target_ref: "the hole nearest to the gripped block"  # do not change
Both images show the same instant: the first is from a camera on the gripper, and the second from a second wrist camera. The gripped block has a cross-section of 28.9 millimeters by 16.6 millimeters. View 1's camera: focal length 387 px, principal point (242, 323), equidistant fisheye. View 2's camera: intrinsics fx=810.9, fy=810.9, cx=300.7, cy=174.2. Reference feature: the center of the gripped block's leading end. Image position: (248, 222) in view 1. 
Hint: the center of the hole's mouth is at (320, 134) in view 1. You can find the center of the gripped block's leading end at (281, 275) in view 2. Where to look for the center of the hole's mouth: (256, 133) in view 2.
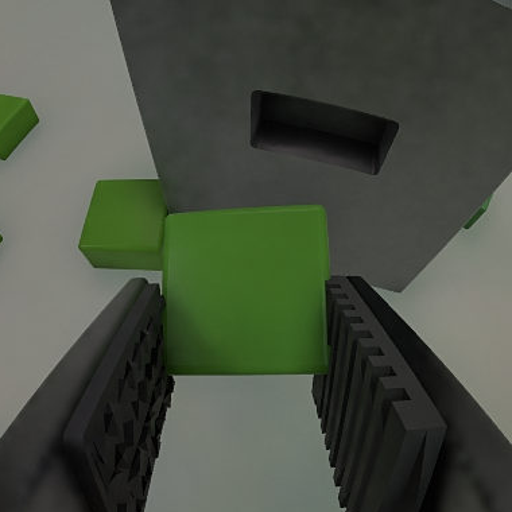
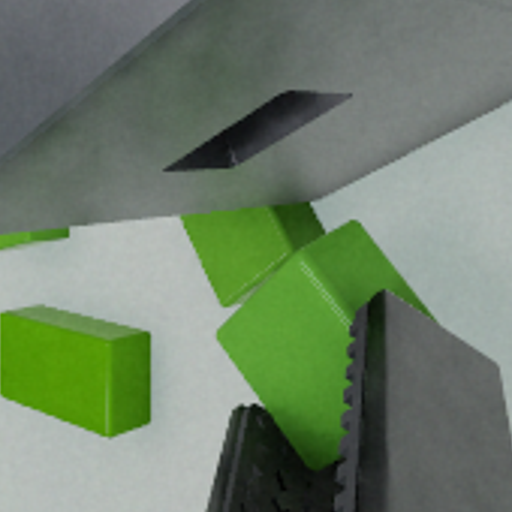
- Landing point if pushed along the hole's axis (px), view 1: (270, 144)
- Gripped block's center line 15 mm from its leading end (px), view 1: (249, 298)
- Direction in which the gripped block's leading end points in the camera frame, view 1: [-0.01, -0.99, 0.11]
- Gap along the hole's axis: 2.17 cm
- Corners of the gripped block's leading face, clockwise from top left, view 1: (162, 212), (326, 201), (321, 233), (187, 240)
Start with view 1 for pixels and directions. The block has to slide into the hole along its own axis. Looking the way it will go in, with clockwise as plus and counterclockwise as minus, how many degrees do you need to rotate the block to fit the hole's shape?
+7°
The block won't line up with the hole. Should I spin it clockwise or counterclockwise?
Spin it 7° clockwise.
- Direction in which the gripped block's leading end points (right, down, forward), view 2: [-0.60, -0.77, 0.20]
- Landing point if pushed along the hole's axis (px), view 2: (241, 158)
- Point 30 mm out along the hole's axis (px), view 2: (318, 312)
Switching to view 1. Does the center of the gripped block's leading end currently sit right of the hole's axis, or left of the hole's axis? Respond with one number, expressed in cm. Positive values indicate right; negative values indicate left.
-0.97
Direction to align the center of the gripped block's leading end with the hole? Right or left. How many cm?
0.97 cm right
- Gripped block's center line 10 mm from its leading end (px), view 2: (318, 324)
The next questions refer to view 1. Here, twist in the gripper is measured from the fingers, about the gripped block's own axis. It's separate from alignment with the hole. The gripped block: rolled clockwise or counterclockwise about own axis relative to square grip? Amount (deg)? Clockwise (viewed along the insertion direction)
8° counterclockwise
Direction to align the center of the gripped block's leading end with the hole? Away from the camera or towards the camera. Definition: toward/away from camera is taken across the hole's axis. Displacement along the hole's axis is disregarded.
Towards
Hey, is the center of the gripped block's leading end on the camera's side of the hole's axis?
No
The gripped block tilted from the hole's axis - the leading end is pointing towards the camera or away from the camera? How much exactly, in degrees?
10° towards
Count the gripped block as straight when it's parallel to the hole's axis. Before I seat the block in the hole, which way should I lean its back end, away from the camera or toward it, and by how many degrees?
Toward the camera, by 10 degrees.
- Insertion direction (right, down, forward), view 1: [0.24, -0.93, 0.29]
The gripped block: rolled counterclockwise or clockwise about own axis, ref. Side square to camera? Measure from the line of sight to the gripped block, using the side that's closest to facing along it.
Counterclockwise
